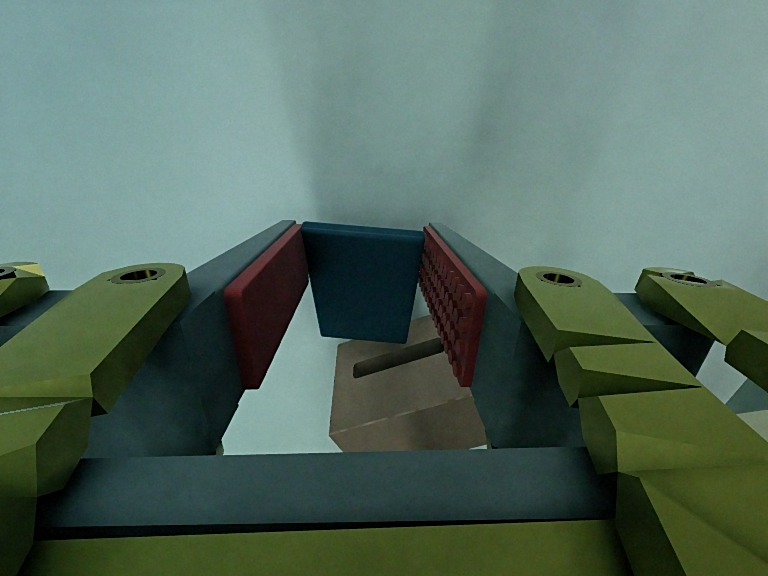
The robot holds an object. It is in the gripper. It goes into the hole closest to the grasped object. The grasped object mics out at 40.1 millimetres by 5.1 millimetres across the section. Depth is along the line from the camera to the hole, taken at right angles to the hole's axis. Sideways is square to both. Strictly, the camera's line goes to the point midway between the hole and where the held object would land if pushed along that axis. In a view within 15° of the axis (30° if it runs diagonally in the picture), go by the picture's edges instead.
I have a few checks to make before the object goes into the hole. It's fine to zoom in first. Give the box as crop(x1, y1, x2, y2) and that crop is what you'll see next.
crop(210, 160, 550, 500)
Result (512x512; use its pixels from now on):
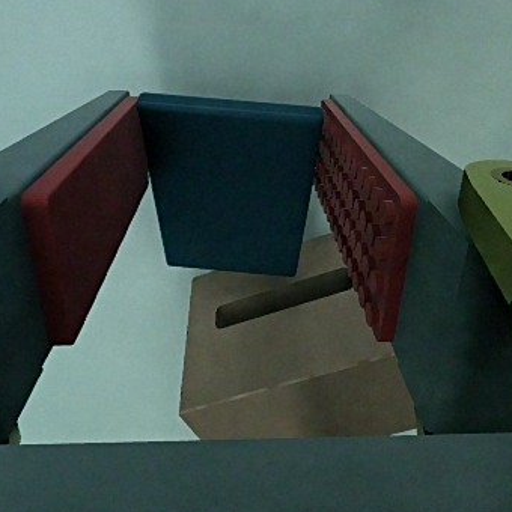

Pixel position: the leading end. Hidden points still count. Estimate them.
[231, 266]

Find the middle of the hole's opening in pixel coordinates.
[281, 298]

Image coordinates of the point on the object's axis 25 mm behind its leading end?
[231, 215]

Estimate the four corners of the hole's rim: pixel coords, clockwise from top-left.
[216, 306], [347, 265], [354, 288], [215, 330]

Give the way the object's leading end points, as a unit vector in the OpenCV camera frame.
[-0.04, 0.67, 0.74]

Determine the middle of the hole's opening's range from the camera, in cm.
14.7 cm

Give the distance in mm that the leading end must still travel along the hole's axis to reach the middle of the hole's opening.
12.8 mm

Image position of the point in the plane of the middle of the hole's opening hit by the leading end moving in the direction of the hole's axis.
[247, 293]

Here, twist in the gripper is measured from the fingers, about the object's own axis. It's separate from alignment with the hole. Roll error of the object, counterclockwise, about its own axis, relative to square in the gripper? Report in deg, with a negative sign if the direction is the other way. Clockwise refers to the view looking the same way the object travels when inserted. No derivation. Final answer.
-6

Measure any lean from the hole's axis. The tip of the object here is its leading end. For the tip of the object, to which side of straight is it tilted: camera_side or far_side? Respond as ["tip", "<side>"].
["tip", "far_side"]

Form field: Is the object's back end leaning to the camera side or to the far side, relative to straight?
The back end leans 22° to the camera side.

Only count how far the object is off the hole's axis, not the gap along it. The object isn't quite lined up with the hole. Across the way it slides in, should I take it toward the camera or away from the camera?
toward

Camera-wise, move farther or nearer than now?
Nearer

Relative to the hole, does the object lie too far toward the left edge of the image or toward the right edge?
It lies too far toward the left edge.

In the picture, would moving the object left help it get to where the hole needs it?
No

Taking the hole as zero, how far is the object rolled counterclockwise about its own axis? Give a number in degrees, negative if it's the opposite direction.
-10

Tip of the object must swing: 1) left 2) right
2

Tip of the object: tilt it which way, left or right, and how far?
16° to the right
